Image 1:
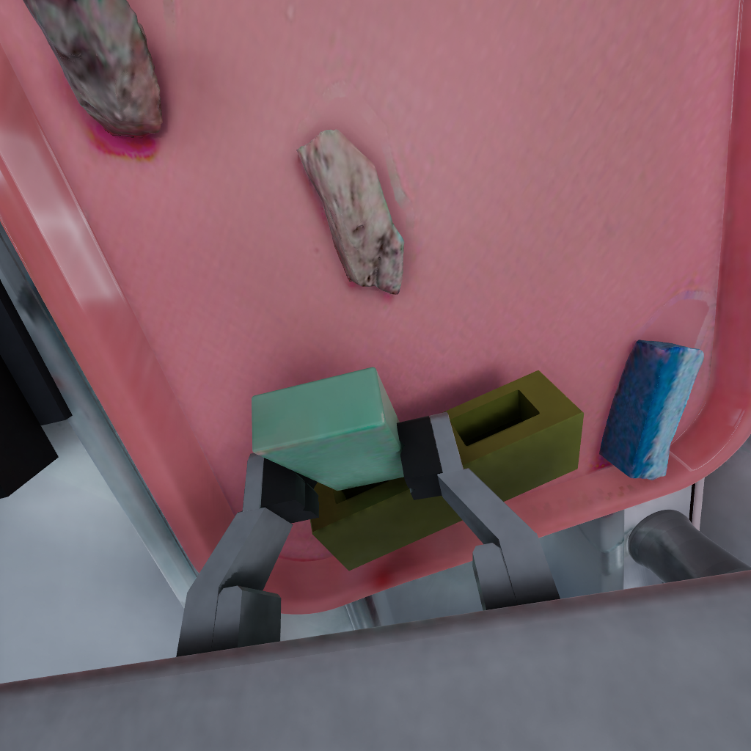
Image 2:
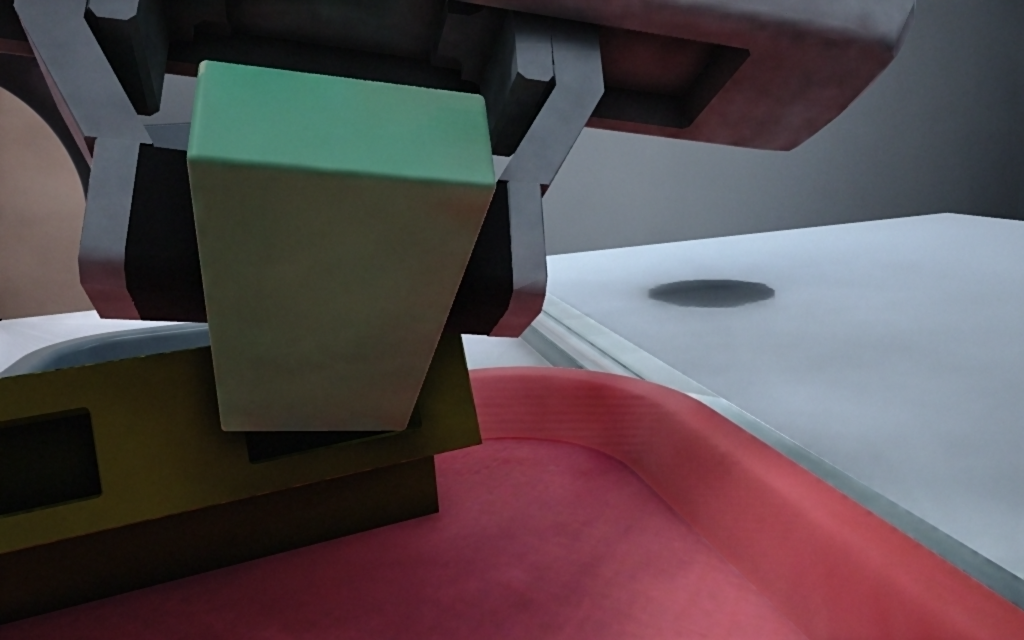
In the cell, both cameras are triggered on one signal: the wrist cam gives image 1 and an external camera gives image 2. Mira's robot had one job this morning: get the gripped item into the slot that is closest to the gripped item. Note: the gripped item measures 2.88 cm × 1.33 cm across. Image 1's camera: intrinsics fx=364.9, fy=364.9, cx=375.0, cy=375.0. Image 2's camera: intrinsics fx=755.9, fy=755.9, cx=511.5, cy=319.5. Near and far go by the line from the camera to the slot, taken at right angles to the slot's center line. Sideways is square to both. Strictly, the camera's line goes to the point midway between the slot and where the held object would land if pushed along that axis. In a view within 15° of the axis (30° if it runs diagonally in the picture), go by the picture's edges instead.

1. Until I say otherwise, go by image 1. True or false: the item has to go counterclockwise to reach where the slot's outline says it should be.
True.
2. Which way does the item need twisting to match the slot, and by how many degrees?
Counterclockwise, 12.3°
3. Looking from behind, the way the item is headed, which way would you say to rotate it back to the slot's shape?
Counterclockwise.
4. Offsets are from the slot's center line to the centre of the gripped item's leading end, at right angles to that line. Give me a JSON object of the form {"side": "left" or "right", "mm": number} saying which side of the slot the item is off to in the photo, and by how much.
{"side": "right", "mm": 3}
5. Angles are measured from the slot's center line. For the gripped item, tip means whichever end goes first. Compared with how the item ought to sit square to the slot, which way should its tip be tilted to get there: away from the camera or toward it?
Toward it
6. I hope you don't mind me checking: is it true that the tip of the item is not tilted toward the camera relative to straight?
Yes
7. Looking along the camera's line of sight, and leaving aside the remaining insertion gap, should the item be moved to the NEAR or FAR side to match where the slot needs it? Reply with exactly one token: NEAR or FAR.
FAR
